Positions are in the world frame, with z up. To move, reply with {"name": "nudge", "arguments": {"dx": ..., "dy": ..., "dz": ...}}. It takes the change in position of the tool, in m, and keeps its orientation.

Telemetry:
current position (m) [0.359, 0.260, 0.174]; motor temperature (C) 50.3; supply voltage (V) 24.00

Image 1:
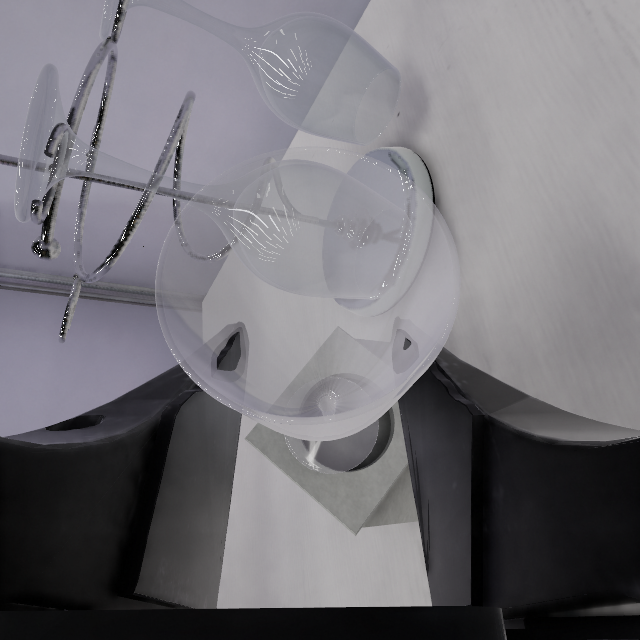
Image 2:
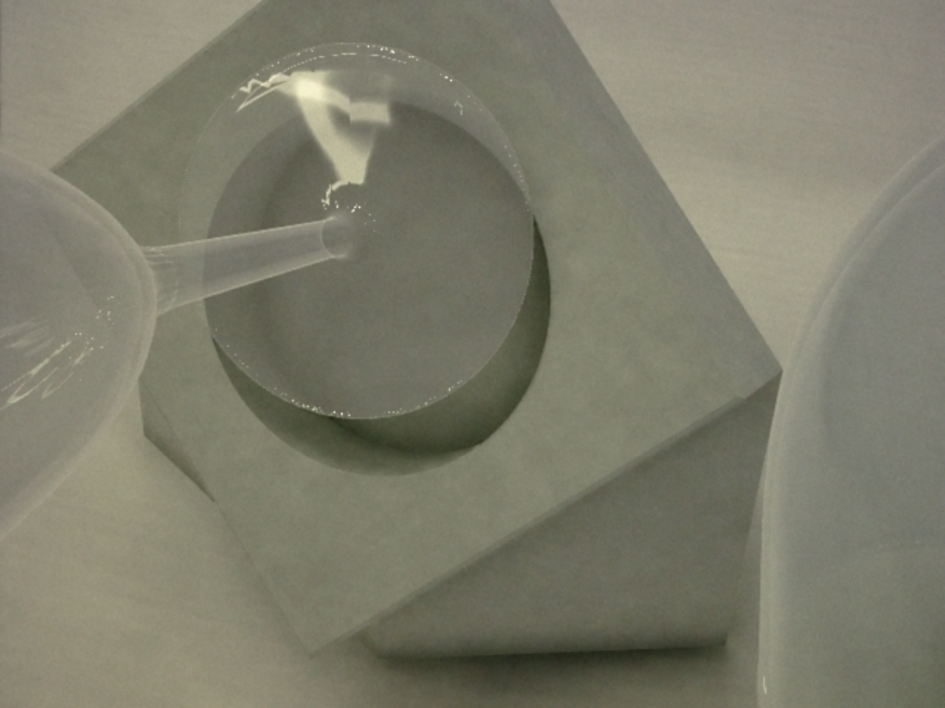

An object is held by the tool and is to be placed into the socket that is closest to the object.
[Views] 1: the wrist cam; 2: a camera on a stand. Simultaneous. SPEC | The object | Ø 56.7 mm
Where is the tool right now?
[0.359, 0.260, 0.174]

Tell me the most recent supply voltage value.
24.00 V
